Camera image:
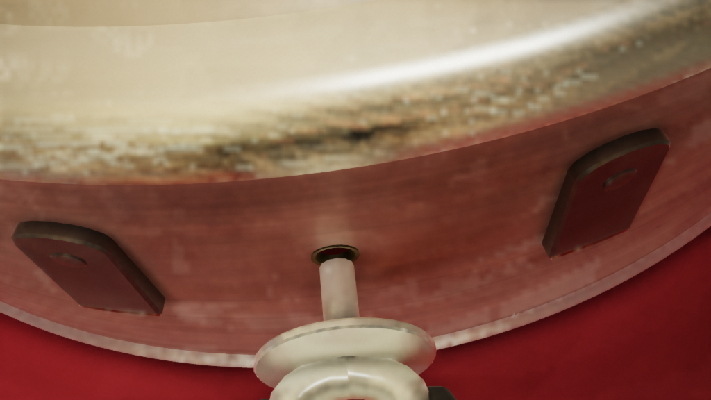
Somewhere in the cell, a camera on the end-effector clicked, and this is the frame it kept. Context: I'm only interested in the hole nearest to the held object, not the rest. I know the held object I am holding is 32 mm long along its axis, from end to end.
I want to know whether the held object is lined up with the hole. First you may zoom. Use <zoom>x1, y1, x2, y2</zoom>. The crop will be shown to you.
<zoom>220, 180, 440, 400</zoom>
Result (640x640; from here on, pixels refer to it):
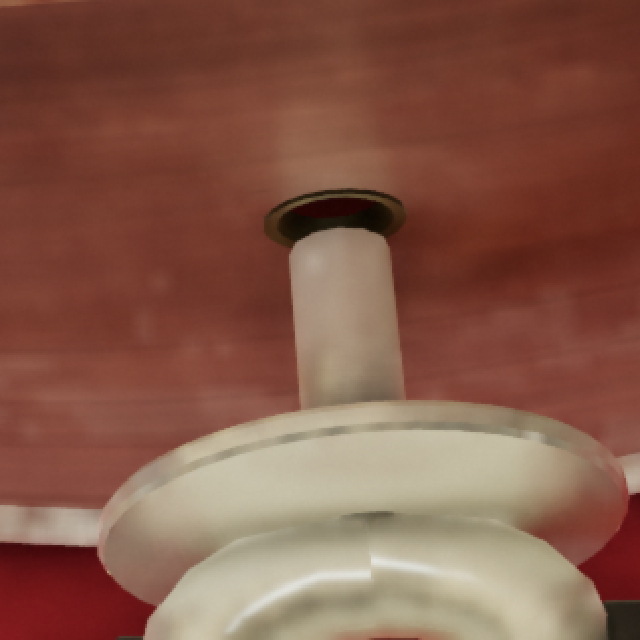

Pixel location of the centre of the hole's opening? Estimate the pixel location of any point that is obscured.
(335, 224)

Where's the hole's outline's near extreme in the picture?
(333, 201)

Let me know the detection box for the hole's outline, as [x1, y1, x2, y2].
[279, 200, 390, 247]

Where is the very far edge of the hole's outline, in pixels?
(337, 246)

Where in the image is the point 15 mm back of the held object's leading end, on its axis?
(362, 507)

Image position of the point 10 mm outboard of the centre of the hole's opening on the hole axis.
(351, 395)

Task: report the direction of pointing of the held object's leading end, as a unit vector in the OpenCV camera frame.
[-0.10, -0.83, 0.55]

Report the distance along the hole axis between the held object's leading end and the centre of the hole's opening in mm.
2 mm

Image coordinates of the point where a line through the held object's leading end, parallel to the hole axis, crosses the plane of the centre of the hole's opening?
(336, 225)

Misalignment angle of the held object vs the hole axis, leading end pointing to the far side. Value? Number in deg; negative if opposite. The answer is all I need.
6

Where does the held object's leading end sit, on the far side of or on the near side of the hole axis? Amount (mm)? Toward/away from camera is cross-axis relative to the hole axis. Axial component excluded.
0 mm
